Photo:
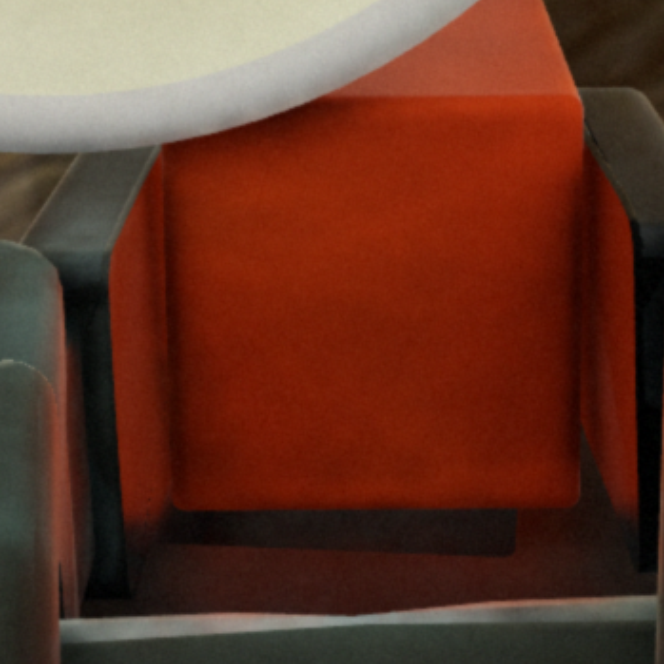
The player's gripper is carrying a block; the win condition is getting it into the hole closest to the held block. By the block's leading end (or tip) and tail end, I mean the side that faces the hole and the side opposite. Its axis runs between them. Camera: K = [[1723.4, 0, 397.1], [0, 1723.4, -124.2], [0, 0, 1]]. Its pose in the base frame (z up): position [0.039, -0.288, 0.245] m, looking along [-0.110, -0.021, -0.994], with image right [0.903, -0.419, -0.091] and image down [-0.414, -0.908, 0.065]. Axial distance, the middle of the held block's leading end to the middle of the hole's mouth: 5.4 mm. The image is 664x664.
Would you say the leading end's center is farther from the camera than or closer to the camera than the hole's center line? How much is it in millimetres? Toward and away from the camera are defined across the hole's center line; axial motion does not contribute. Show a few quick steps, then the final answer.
Leading end at x=379, y=340, hole at x=350, y=392
Gap along the axis ≈ 5.4 mm
Pushed straight in, it lands at x=380, y=401
Its miss has a component of 9.2 px closer to the camera
Scale that way ≈ 4.22 px/mm
Offset = 9.2 / 4.22 = 2.2 mm
Answer: 2.2 mm closer
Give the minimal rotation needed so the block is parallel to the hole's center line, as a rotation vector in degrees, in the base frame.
[-4, 2, 0]
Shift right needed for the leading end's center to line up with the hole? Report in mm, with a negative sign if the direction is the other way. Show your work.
Leading end at x=379, y=340, hole at x=350, y=392
Gap along the axis ≈ 5.4 mm
Pushed straight in, it lands at x=380, y=401
Its miss has a component of 29.5 px right
Scale that way ≈ 11.53 px/mm
Offset = 29.5 / 11.53 = 2.6 mm
Answer: -2.6
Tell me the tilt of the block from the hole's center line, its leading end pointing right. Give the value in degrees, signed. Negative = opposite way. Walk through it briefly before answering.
Leading end at x=379, y=340
20 mm back along its center line: x=377, y=114
If it were straight, that would be at x=379, y=109
The difference has a component of 1.7 px left
At about 11.8 px/mm, that's 1.7 / 11.8 = 0.1 mm
Its tail end leans asin(0.1 / 20) = 0° that way
Answer: 0
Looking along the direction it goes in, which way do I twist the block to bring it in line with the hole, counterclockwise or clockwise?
Twist it 5° clockwise.
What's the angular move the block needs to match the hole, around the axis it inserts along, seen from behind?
5 degrees clockwise
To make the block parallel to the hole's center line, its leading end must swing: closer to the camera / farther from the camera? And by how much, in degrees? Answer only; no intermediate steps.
5 degrees closer
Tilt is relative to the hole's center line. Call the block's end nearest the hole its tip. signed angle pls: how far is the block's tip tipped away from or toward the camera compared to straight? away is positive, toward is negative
+5°
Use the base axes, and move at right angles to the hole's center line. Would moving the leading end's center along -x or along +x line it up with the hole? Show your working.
Move right ≈ -2.6 mm, along [0.90, -0.42, -0.11]
Move farther from the camera ≈ 2.2 mm, along [-0.10, 0.05, -0.99]
x: -2.6 × 0.9 + 2.2 × -0.1 = -2.6 mm
Answer: -x
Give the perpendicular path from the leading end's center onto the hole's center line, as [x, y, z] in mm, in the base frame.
[-2.5, 1.2, -1.9]
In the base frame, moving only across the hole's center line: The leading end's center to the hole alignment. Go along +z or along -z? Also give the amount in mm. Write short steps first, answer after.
Move right ≈ -2.6 mm, along [0.90, -0.42, -0.11]
Move farther from the camera ≈ 2.2 mm, along [-0.10, 0.05, -0.99]
z: -2.6 × -0.11 + 2.2 × -0.99 = -1.9 mm
Answer: 1.9 mm -z
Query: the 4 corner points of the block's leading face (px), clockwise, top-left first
x=244, y=223, x=521, y=221, x=581, y=513, x=169, y=516
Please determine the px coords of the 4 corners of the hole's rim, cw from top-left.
x=242, y=284, x=529, y=291, x=514, y=557, x=87, y=540
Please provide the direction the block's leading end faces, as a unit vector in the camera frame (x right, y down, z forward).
[0.01, 0.99, 0.15]
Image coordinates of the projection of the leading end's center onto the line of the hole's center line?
x=350, y=331
